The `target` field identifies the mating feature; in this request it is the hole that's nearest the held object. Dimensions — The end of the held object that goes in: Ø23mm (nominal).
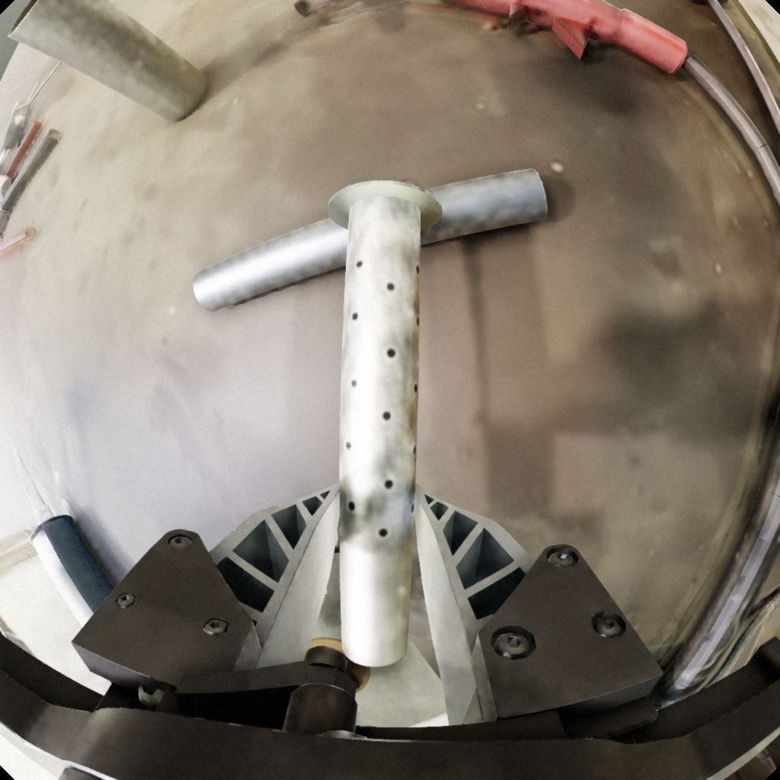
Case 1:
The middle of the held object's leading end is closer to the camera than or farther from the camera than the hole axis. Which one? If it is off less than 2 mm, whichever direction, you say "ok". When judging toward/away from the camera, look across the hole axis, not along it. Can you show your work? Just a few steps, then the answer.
Leading end at (374, 647), hole at (330, 665)
Gap along the axis ≈ 5.1 mm
Pushed straight in, it lands at (371, 655)
Its miss has a component of 21.2 px farther from the camera
Scale that way ≈ 2.04 px/mm
Offset = 21.2 / 2.04 = 10.4 mm
Answer: farther
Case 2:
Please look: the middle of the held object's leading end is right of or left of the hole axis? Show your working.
Leading end at (374, 647), hole at (330, 665)
Gap along the axis ≈ 5.1 mm
Pushed straight in, it lands at (371, 655)
Its miss has a component of 36.2 px right
Scale that way ≈ 2.85 px/mm
Offset = 36.2 / 2.85 = 12.7 mm
Answer: right
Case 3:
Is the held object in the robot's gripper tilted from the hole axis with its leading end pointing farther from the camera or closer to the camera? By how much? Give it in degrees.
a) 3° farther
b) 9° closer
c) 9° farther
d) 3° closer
b
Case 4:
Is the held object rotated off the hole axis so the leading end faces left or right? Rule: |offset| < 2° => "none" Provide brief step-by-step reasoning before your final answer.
Leading end at (374, 647)
50 mm back along its center line: (376, 521)
If it were straight, that would be at (411, 538)
The difference has a component of 38.0 px left
At about 3.34 px/mm, that's 38.0 / 3.34 = 11.4 mm
Its back end leans asin(11.4 / 50) = 13° that way, so its leading end points right
Answer: right
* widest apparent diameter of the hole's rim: 74 px
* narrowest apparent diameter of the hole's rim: 54 px
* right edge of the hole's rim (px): (366, 676)
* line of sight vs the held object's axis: 51°
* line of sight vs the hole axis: 37°
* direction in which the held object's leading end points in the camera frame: [-0.03, 1.00, -0.01]
